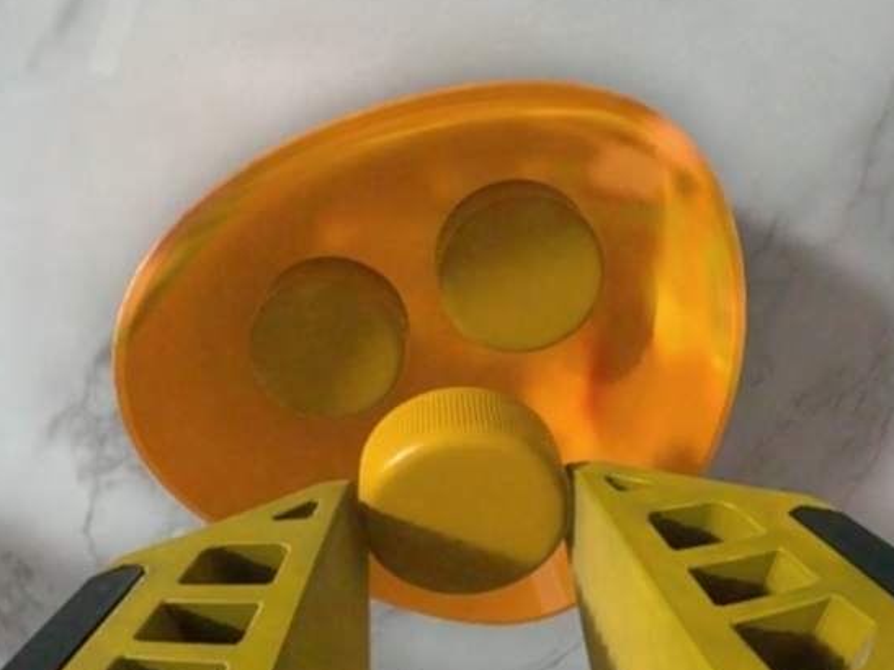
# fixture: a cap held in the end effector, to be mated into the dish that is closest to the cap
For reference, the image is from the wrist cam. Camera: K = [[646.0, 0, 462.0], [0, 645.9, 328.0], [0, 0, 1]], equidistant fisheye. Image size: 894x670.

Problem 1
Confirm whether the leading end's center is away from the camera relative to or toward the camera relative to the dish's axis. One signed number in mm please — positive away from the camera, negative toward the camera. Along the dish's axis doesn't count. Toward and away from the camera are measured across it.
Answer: +1.0
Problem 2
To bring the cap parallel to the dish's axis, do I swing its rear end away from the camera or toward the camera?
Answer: away
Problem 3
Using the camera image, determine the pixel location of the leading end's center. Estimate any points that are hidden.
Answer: [461, 475]
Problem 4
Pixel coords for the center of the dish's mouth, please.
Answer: [455, 428]
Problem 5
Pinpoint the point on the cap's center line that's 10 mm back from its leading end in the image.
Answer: [465, 516]
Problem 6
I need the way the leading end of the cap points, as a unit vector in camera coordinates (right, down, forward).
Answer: [-0.06, -0.38, 0.92]
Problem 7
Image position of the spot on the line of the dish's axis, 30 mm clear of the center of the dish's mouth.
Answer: [468, 569]
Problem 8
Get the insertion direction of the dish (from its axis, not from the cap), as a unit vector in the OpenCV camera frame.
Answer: [-0.06, -0.47, 0.88]
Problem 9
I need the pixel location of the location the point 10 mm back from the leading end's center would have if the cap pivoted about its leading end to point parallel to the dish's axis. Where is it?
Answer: [465, 521]
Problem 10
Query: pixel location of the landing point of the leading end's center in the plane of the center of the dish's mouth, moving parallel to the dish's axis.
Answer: [457, 433]
